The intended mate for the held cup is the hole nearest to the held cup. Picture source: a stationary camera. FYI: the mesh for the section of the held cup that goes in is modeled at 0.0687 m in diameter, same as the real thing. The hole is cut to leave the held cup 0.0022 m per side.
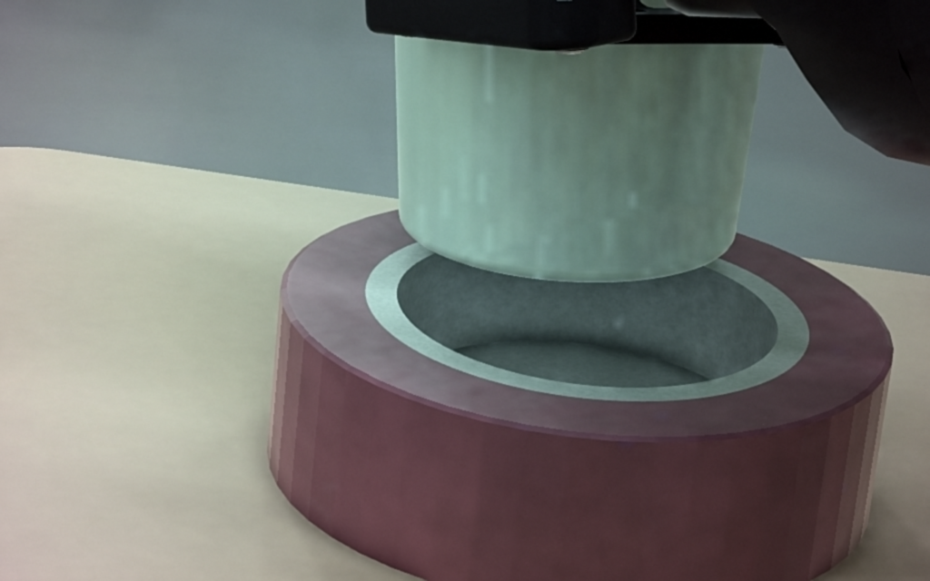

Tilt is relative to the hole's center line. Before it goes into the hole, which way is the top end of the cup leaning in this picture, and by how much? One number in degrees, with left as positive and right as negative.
2.6°
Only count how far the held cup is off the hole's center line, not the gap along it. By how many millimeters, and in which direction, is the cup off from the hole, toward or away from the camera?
21.3 mm away from the camera
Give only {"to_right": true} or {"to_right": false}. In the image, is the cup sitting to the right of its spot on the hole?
{"to_right": false}
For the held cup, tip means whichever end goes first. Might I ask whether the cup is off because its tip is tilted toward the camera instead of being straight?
Yes
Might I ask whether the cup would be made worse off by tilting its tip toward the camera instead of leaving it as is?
Yes
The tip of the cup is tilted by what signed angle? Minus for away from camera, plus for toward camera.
+3.2°
